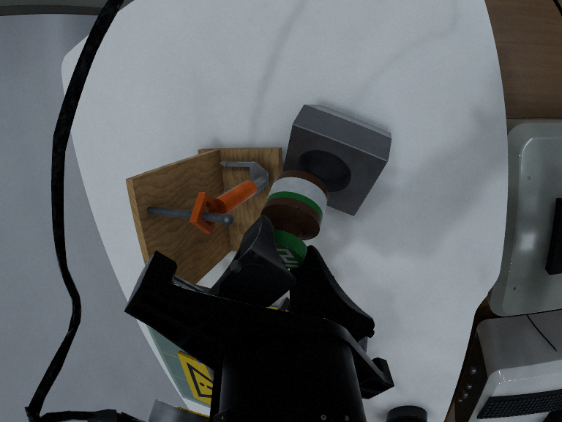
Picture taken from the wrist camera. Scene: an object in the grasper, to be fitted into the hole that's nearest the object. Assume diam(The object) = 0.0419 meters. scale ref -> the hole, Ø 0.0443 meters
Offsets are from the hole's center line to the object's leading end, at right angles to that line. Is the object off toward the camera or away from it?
away
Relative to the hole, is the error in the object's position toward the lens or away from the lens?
Away from the lens
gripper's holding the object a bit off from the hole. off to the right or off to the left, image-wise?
to the left
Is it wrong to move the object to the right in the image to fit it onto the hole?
No
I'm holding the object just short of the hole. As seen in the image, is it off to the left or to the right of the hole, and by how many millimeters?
To the left, 10.4 mm
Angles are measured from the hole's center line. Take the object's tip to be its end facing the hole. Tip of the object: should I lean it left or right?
Right.
